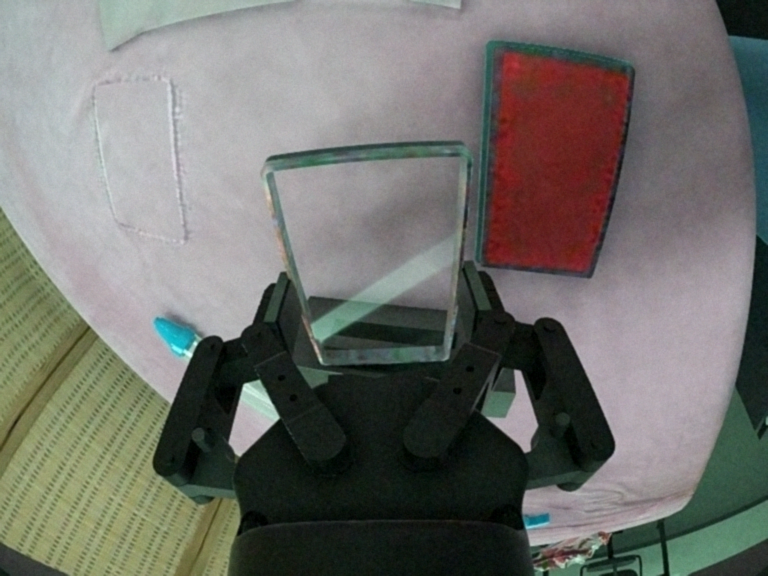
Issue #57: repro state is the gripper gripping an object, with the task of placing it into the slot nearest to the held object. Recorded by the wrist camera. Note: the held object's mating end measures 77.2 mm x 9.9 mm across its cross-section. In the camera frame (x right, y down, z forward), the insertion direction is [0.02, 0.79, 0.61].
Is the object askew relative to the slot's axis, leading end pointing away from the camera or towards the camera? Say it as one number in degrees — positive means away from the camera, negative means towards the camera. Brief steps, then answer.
If it were straight, the object would be seen about 41° from end-on
It's seen about 34° from end-on
Its back end leans 41 - 34 = 7° towards the camera, so its leading end points away from the camera
Final answer: 7

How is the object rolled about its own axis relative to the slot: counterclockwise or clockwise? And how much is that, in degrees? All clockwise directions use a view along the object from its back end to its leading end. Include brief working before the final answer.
Across its leading end, its midline runs from [321, 359] to [446, 354]
Matched to the slot, that would run from [323, 348] to [447, 365]
So it's rolled about 12° counterclockwise
Final answer: 12° counterclockwise

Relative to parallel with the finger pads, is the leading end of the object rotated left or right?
Left

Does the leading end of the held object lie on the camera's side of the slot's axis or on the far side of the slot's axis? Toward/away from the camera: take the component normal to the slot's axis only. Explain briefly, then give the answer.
Leading end at [384, 357], slot at [386, 363]
Gap along the axis ≈ 2.1 mm
Pushed straight in, it lands at [384, 359]
Its miss has a component of 4.2 px away from the camera
Scale that way ≈ 1.27 px/mm
Offset = 4.2 / 1.27 = 3.3 mm
Final answer: Far side

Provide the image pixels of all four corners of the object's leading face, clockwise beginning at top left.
[322, 352], [445, 347], [447, 361], [321, 366]

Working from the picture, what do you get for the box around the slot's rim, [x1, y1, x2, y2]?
[317, 345, 456, 382]

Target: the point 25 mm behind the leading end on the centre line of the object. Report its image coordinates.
[383, 331]

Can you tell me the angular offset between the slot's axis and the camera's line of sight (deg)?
40

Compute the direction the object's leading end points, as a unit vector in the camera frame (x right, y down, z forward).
[0.02, 0.71, 0.71]

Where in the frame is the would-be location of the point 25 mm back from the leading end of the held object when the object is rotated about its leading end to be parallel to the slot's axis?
[383, 327]
